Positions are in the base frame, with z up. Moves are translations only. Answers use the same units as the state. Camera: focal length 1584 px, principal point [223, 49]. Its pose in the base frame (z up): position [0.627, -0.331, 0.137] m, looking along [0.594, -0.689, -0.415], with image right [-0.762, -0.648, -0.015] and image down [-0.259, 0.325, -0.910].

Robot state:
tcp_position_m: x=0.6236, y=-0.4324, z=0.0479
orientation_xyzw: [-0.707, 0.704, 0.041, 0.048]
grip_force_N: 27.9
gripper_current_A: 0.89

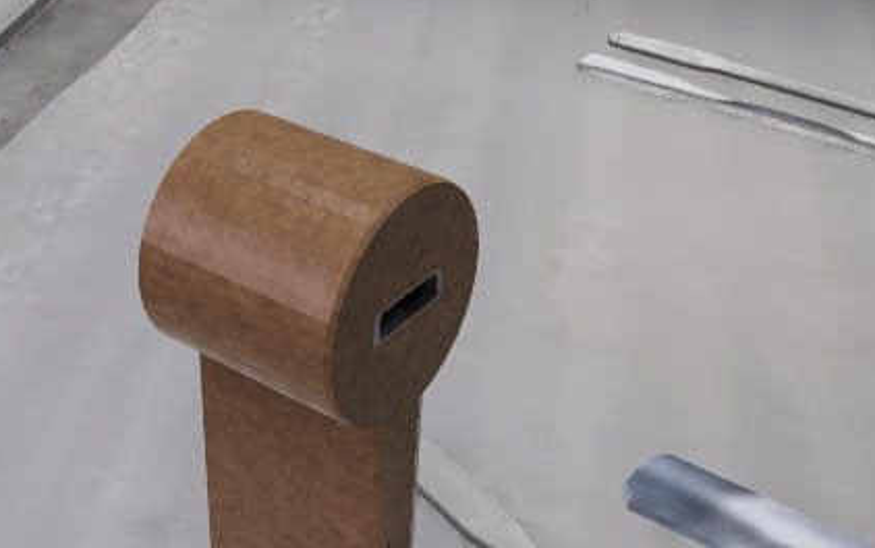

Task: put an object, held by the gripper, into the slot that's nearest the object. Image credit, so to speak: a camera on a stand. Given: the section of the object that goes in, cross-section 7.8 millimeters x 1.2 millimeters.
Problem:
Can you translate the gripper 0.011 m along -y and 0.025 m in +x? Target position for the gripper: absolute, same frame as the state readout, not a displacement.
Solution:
x=0.6486, y=-0.4434, z=0.0479
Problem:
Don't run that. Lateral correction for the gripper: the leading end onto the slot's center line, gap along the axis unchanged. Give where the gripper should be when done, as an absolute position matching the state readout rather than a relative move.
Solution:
x=0.6236, y=-0.4363, z=0.0517
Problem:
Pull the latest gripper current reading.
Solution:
0.89 A
